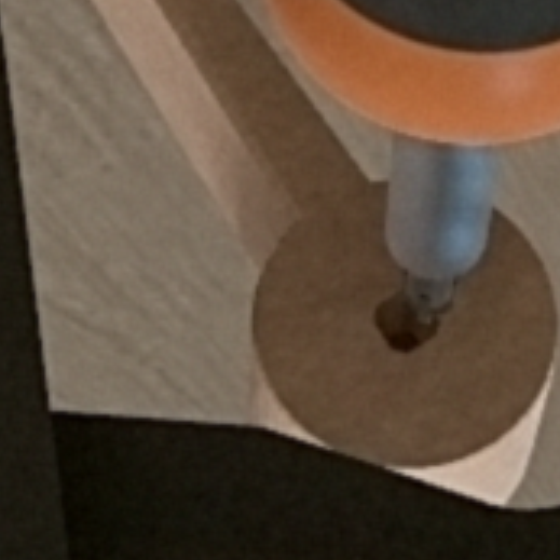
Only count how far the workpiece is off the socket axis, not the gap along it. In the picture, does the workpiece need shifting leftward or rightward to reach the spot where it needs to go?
It needs shifting leftward.
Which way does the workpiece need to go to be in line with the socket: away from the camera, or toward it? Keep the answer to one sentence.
It needs to go away from the camera.
